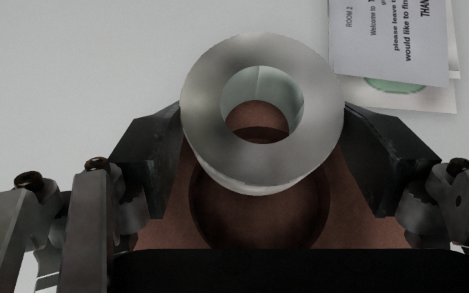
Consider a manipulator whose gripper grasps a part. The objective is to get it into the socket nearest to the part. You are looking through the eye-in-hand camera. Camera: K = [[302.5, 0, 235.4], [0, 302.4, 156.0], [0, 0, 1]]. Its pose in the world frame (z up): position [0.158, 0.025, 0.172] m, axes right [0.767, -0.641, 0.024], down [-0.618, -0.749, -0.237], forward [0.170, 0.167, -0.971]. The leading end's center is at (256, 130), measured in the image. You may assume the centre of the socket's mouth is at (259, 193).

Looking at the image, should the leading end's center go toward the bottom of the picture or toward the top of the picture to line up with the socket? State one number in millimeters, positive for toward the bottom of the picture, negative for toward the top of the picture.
+30.2
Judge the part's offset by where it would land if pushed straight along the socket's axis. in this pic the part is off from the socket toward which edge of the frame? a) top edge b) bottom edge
a
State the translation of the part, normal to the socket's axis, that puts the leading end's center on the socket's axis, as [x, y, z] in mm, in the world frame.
[-18.4, -24.0, 0.0]
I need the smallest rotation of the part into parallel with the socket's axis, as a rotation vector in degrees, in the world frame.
[0, 1, 0]
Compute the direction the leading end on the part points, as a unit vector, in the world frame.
[0.02, -0.01, -1.00]
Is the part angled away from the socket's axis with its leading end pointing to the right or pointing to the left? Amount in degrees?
right, 1°
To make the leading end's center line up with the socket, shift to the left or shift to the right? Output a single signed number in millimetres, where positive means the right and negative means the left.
+1.3
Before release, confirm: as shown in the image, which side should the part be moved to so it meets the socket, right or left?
Right
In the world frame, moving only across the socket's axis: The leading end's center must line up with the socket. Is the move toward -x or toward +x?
-x
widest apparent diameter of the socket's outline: 143 px
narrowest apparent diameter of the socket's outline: 139 px
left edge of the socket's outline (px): (188, 193)
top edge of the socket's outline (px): (258, 126)
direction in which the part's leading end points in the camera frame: [0.00, 0.23, 0.97]
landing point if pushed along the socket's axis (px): (255, 131)
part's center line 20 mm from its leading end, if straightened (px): (260, 115)
